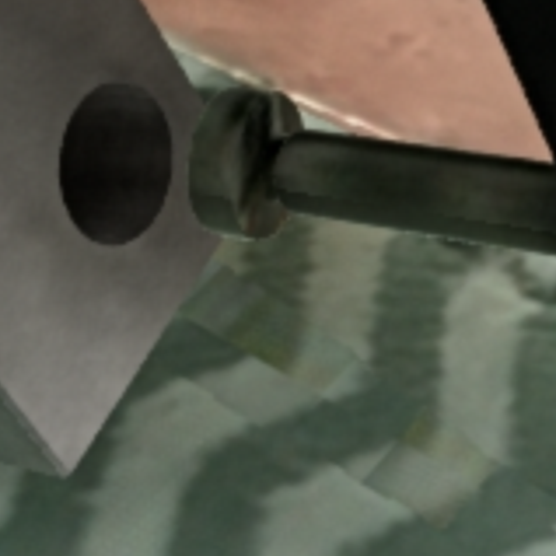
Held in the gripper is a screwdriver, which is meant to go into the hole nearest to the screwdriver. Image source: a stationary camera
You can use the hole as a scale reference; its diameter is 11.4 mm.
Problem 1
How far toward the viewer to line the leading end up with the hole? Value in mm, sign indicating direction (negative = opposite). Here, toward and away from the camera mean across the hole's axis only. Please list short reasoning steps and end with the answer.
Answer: Leading end at [217, 158], hole at [117, 163]
Gap along the axis ≈ 6.9 mm
Pushed straight in, it lands at [141, 152]
Its miss has a component of 23.1 px away from the viewer
Scale that way ≈ 9.77 px/mm
Offset = 23.1 / 9.77 = 2.4 mm
=> 2.4
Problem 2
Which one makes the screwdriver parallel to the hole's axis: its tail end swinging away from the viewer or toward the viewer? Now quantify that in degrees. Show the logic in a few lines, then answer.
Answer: Leading end at [217, 158]
20 mm back along its center line: [494, 200]
If it were straight, that would be at [471, 180]
The difference has a component of 28.6 px away from the viewer
At about 8.88 px/mm, that's 28.6 / 8.88 = 3.2 mm
Its tail end leans asin(3.2 / 20) = 9° that way, so its leading end points toward the viewer
=> toward, 9°
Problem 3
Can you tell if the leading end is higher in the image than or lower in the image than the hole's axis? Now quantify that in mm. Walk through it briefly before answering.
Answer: Leading end at [217, 158], hole at [117, 163]
Gap along the axis ≈ 6.9 mm
Pushed straight in, it lands at [141, 152]
Its miss has a component of 13.2 px toward the top of the picture
Scale that way ≈ 14.45 px/mm
Offset = 13.2 / 14.45 = 0.9 mm
=> higher, 0.9 mm
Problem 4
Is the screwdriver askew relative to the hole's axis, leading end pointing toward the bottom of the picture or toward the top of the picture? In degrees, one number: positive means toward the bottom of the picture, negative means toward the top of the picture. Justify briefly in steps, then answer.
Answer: Leading end at [217, 158]
20 mm back along its center line: [494, 200]
If it were straight, that would be at [471, 180]
The difference has a component of 17.6 px toward the bottom of the picture
At about 16.4 px/mm, that's 17.6 / 16.4 = 1.1 mm
Its tail end leans asin(1.1 / 20) = 3° that way, so its leading end points toward the top of the picture
=> -3
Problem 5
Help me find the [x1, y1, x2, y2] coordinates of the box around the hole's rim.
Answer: [58, 80, 172, 246]
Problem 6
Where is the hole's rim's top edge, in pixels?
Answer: [124, 80]
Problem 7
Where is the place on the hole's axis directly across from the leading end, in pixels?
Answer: [193, 170]
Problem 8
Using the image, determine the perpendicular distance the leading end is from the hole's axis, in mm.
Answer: 2.5 mm
